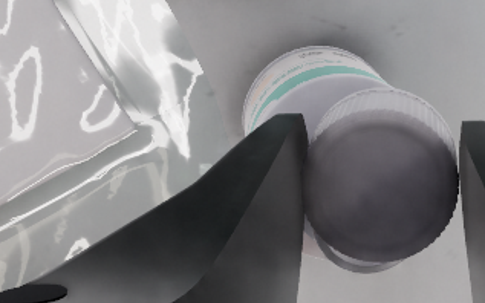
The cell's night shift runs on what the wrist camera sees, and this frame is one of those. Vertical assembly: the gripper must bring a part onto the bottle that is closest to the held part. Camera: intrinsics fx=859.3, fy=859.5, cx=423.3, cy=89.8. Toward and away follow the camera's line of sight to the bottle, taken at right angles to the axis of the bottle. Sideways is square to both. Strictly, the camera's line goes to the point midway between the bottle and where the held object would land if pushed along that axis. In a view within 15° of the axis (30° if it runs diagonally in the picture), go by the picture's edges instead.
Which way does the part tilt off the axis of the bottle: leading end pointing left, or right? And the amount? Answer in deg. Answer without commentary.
10 degrees right
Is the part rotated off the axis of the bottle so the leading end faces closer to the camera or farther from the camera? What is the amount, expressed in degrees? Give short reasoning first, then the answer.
Leading end at (382,159)
20 mm back along its center line: (378,188)
If it were straight, that would be at (404,189)
The difference has a component of 13.0 px closer to the camera
At about 5.57 px/mm, that's 13.0 / 5.57 = 2.3 mm
Its rear end leans asin(2.3 / 20) = 7° that way, so its leading end points farther from the camera
Final answer: 7 degrees farther
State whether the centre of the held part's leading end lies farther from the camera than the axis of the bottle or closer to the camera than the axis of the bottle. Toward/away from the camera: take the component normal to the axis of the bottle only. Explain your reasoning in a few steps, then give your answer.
Leading end at (382,159), bottle at (370,218)
Gap along the axis ≈ 3.2 mm
Pushed straight on, it lands at (379,155)
Its miss has a component of 49.2 px closer to the camera
Scale that way ≈ 4.82 px/mm
Offset = 49.2 / 4.82 = 10.2 mm
Final answer: Closer
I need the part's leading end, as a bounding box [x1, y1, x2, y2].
[309, 87, 456, 229]
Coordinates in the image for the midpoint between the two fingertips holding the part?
(377,105)
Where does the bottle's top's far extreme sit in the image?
(398,264)
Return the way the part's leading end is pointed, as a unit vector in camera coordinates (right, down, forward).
[-0.01, -0.17, 0.99]
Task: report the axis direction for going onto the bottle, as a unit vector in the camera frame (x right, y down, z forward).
[-0.23, -0.17, 0.96]
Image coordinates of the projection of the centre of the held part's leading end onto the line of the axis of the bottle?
(373,224)
